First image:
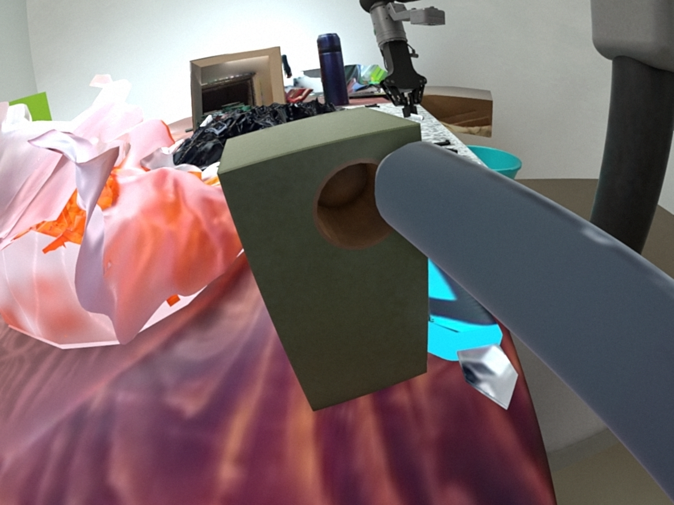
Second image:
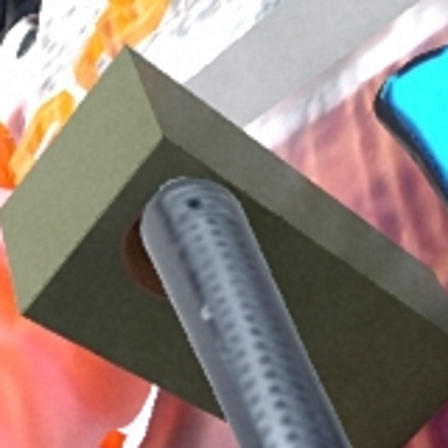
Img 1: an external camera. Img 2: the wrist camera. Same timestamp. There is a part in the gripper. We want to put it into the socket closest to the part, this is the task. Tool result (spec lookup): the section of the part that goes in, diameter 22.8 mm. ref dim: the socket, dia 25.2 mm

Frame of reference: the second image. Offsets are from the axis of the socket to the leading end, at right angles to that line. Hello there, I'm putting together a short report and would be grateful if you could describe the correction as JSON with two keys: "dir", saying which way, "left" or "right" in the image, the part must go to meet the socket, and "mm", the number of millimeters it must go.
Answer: {"dir": "left", "mm": 4.7}
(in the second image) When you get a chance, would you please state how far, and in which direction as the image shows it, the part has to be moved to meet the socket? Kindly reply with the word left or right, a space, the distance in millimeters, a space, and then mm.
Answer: left 4.7 mm
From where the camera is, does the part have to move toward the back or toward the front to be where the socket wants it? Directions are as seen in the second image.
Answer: back
